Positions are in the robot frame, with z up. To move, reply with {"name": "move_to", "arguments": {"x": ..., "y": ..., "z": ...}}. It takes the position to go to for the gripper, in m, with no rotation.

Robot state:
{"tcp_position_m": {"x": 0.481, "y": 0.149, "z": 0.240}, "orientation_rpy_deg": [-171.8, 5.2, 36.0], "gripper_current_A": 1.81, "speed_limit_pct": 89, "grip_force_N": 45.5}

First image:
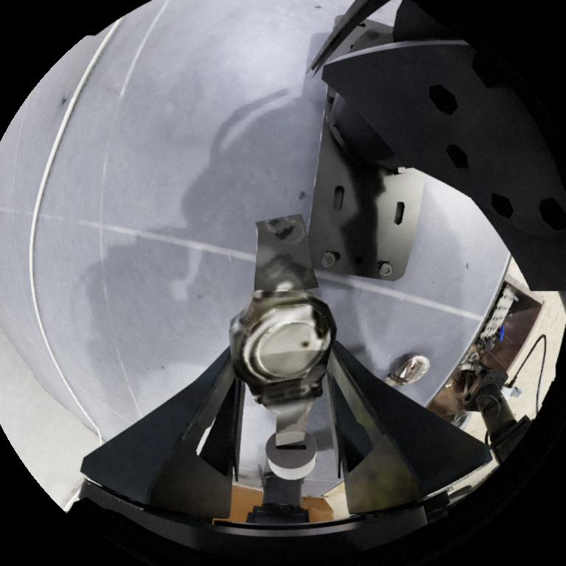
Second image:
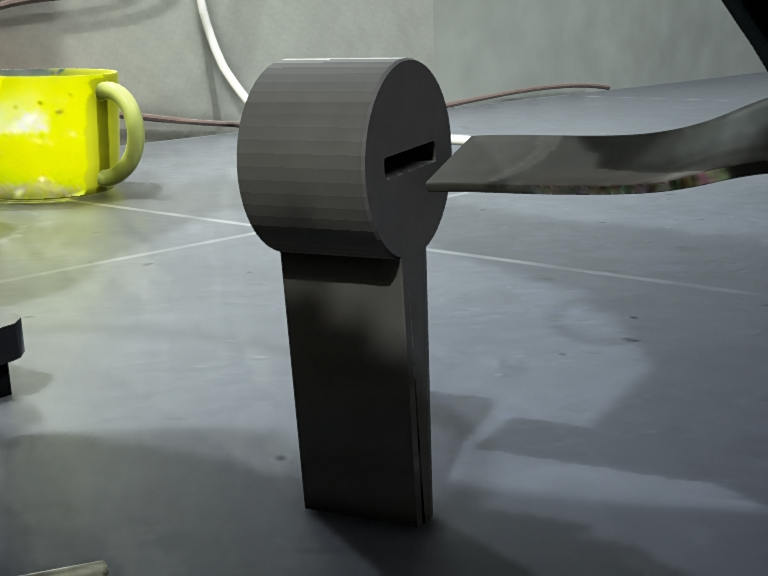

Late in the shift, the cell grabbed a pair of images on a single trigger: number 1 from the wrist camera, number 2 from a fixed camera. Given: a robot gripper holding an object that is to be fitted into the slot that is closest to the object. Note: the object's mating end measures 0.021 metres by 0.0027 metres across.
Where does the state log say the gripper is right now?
{"x": 0.481, "y": 0.149, "z": 0.240}
